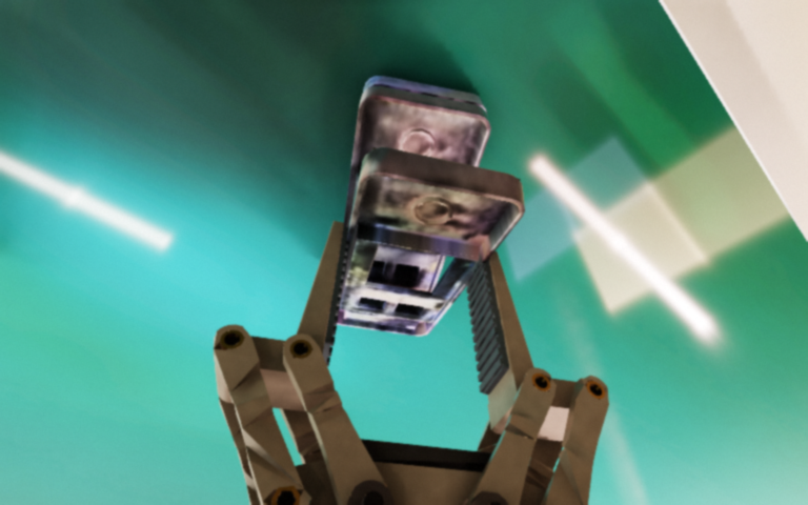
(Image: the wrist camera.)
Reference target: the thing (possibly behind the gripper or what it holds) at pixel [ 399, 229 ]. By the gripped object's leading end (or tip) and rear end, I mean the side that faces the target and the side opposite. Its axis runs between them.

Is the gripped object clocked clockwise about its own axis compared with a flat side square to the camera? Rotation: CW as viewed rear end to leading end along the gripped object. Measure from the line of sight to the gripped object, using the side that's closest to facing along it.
Yes

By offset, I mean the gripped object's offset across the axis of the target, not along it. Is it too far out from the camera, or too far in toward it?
Too far in toward the camera, 3.8 mm.

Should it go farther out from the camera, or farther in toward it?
Farther out from the camera, 3.8 mm.

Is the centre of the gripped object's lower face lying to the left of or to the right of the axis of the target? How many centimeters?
Right, 0.29 cm

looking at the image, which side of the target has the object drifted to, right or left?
right

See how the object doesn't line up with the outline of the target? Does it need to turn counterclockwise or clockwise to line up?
counterclockwise

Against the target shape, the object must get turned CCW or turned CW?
CCW

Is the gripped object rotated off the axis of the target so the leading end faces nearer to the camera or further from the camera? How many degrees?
Nearer, 16.2 deg

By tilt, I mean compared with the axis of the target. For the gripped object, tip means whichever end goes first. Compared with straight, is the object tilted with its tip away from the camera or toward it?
It's tilted with its tip toward the camera.

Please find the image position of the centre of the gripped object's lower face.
(405, 256)

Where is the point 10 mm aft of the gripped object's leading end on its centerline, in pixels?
(404, 275)

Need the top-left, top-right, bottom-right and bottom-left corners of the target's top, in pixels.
(360, 91), (497, 118), (425, 318), (332, 306)

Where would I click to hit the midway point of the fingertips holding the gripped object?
(411, 249)

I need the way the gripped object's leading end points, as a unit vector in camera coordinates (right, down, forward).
[0.06, -0.85, 0.53]

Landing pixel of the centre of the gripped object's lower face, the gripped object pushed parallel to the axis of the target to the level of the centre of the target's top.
(405, 223)

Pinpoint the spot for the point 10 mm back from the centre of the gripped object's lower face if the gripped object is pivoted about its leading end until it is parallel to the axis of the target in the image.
(405, 271)
